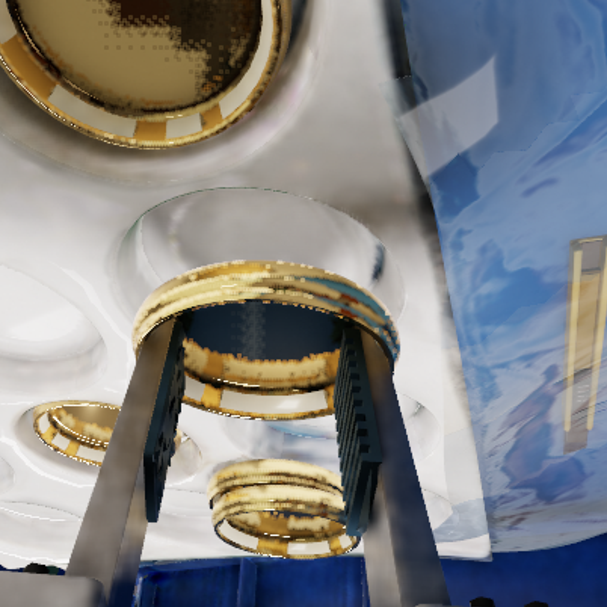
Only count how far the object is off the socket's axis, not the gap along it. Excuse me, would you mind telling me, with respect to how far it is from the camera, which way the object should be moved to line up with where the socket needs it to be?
Farther from the camera
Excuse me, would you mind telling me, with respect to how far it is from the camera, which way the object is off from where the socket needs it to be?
Too near the camera
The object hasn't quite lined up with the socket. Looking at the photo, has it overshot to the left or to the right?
It has overshot to the right.
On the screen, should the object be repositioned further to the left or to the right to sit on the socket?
It should be repositioned further to the left.
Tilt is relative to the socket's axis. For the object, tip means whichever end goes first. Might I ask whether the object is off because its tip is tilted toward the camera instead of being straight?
Yes
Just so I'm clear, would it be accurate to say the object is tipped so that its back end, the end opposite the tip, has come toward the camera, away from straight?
No
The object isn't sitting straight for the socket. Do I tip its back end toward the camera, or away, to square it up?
Toward
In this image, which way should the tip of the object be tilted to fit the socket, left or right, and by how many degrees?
Right, 2 degrees
